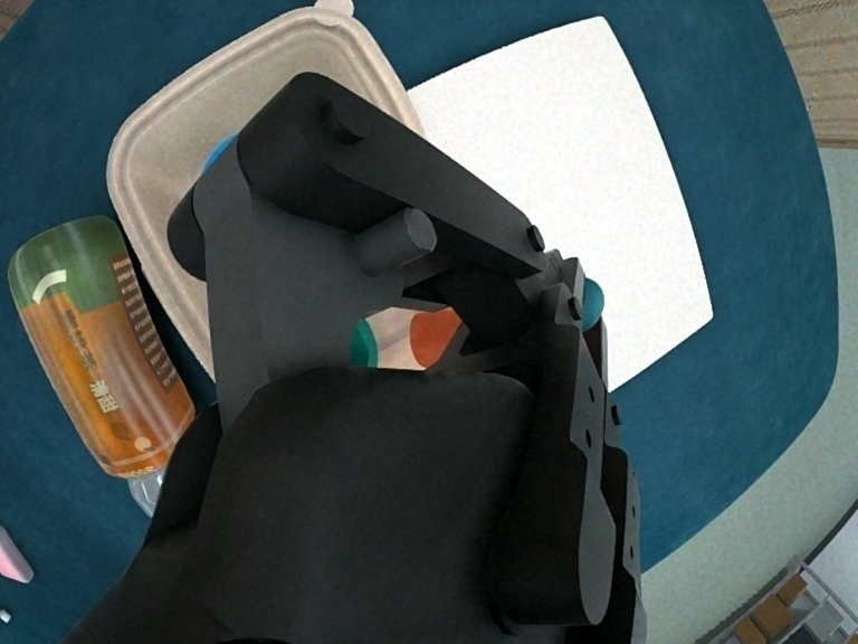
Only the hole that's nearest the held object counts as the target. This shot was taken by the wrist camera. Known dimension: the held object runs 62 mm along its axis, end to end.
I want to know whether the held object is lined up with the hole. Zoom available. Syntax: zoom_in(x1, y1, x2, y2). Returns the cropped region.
zoom_in(320, 160, 700, 540)
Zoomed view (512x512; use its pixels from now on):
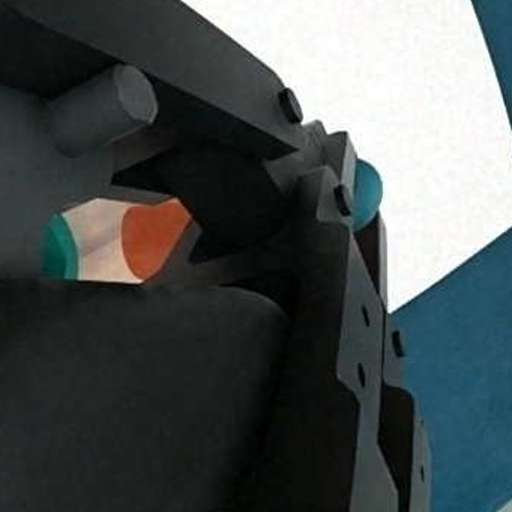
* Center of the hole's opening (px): (43, 255)
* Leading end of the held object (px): (138, 243)
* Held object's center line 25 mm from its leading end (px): (231, 227)
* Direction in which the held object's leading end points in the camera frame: [-0.89, 0.17, 0.43]
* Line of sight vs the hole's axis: 51.0 deg
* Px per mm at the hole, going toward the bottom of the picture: 3.5
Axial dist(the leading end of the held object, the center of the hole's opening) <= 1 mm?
No
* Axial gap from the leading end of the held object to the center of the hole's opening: 31 mm
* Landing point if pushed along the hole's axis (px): (44, 261)
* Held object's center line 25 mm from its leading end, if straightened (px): (229, 224)
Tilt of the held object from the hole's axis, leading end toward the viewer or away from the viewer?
Toward
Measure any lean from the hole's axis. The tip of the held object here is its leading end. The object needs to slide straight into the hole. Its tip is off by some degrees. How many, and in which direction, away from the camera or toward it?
2.4 degrees, toward the camera.
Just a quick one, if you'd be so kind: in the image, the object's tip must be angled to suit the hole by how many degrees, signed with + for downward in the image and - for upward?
+1.6°
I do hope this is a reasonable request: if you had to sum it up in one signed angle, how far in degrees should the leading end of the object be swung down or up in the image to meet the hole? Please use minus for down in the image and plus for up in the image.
-1.6°
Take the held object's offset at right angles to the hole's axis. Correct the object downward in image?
No
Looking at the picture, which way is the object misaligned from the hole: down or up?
Down
